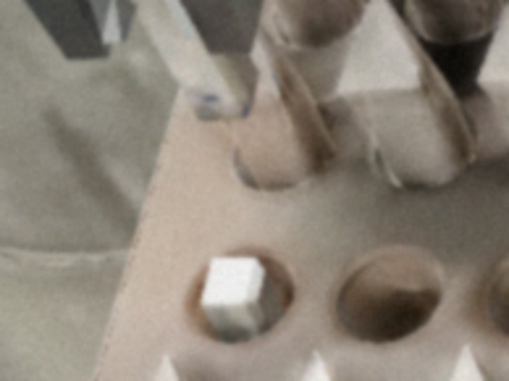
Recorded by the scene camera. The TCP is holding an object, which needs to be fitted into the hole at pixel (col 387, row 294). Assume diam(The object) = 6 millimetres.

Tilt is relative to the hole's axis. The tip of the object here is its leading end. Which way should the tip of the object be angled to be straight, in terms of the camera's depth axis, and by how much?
Toward the camera, 4.0°
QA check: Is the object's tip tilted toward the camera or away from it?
The tip is tilted 4.0° away from the camera.
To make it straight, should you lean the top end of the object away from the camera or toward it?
away
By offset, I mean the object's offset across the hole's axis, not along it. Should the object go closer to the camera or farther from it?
Closer
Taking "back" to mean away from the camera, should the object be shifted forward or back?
forward
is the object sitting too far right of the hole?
no
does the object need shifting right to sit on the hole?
yes
